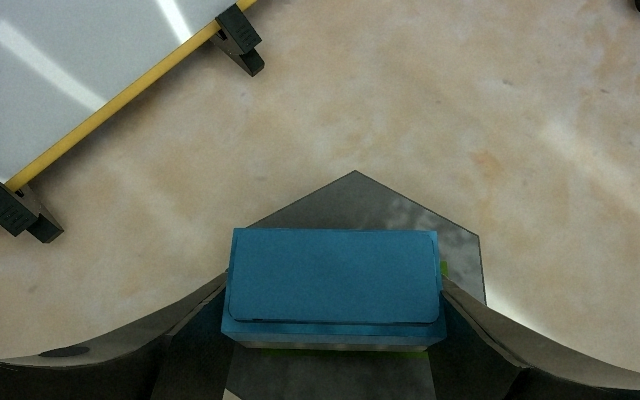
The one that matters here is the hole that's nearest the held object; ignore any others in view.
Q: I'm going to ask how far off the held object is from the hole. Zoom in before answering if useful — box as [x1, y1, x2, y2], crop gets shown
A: [160, 60, 500, 400]
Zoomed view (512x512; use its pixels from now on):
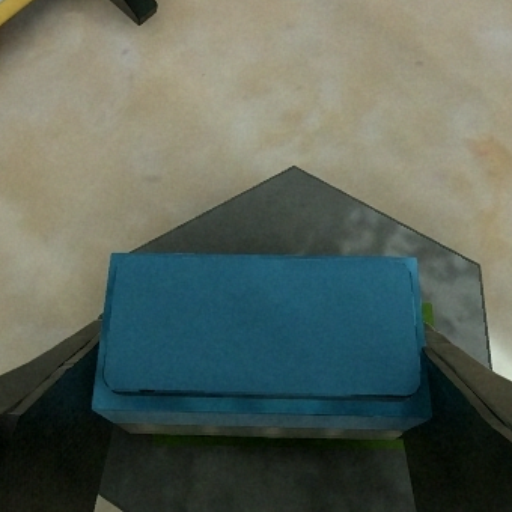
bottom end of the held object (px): (261, 370)
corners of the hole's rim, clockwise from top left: (176, 307), (416, 310), (426, 440), (169, 436)
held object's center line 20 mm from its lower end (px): (261, 351)
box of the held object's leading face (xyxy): [129, 306, 393, 440]
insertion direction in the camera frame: [0.02, 0.33, 0.94]
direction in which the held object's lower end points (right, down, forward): [0.03, 0.44, 0.90]
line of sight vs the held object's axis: 12°
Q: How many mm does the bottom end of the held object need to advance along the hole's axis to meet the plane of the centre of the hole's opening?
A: Unclear when looking along the axis: roughly 0 to 14 mm. A look from the side would help.
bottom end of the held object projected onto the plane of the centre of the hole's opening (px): (261, 371)
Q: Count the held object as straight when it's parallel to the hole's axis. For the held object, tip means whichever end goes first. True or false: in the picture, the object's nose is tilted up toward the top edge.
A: False
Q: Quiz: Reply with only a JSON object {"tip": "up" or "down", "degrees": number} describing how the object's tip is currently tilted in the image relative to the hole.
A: {"tip": "down", "degrees": 7}
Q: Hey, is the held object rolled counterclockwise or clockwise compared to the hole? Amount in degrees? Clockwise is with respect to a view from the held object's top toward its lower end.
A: 0°
